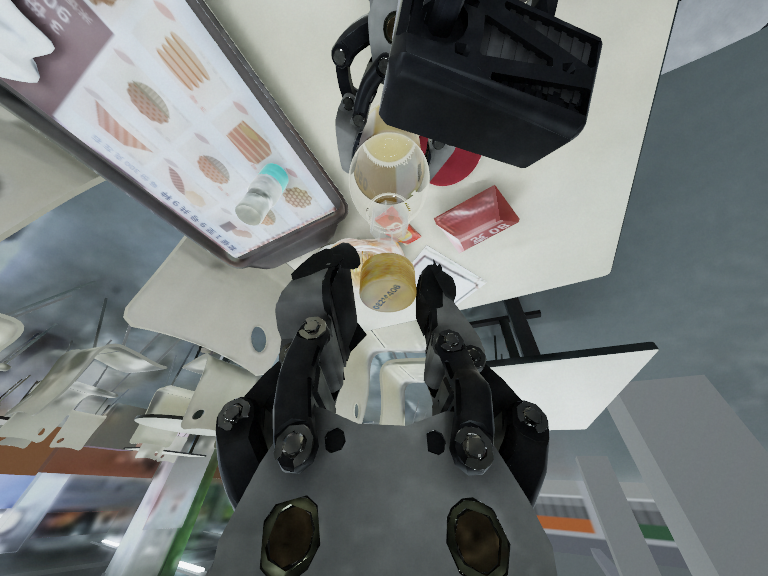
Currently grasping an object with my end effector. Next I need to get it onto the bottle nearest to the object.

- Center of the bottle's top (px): [388, 229]
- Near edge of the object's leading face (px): [388, 251]
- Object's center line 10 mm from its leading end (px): [387, 286]
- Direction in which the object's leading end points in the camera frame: [0.01, -0.76, 0.65]
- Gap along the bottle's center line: 32.5 mm
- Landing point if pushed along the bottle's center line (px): [388, 235]

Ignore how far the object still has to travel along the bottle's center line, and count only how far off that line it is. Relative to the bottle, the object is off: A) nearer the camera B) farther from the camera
B

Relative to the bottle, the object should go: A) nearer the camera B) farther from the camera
A
